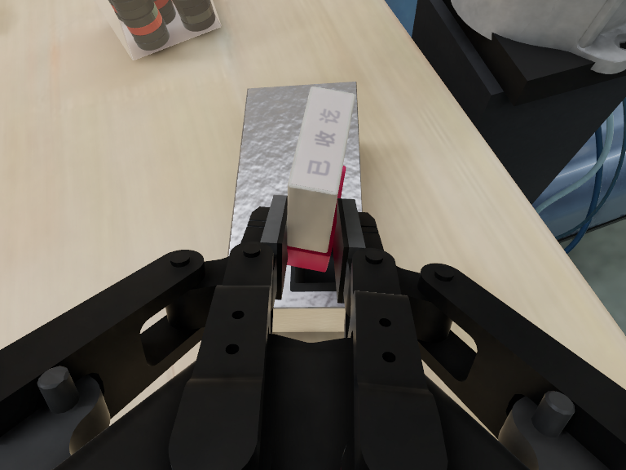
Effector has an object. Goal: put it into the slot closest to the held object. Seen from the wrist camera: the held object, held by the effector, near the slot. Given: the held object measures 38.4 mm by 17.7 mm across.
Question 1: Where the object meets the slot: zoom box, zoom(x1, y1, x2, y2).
zoom(130, 80, 450, 400)
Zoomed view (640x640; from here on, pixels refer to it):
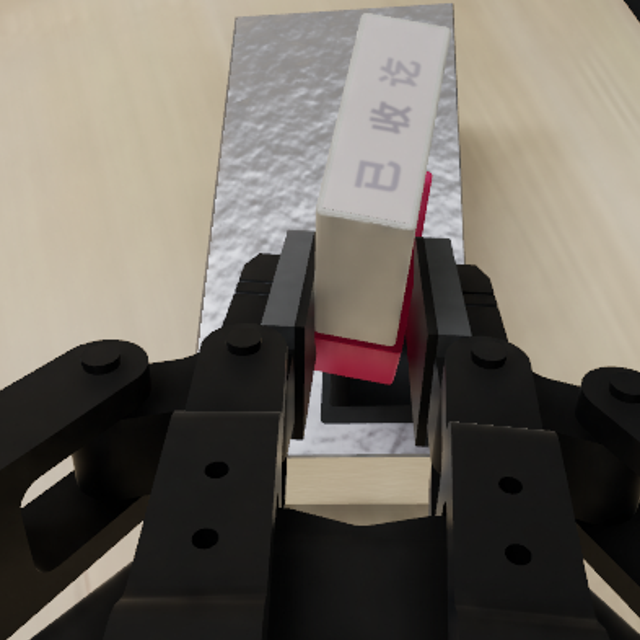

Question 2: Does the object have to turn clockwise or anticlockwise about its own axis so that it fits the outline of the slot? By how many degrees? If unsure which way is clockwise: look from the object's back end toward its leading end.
anticlockwise, 9.7 degrees

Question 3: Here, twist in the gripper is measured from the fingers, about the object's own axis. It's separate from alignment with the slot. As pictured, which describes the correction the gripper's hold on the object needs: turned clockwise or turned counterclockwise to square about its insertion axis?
It needs to be turned counterclockwise.

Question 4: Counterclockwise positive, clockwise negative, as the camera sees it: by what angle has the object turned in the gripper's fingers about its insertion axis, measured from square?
-7.9°

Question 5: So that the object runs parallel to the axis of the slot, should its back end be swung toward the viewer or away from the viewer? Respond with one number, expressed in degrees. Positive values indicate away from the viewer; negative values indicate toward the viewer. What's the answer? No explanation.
5.9

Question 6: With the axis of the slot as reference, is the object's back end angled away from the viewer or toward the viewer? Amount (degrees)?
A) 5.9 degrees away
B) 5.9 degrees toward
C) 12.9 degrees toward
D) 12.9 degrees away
B

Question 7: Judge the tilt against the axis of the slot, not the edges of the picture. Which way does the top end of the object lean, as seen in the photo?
Right

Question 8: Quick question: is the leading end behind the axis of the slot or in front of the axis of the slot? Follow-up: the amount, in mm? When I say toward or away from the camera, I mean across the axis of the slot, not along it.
0.0 mm
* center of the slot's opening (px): (372, 324)
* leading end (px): (367, 293)
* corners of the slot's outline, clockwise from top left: (335, 252), (412, 249), (414, 405), (329, 406)
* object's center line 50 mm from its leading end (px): (380, 172)
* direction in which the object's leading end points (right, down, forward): [-0.04, 0.35, 0.94]
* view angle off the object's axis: 22.0 degrees
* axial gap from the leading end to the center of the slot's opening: 16.7 mm
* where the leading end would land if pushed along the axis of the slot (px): (373, 324)
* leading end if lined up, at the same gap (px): (365, 293)
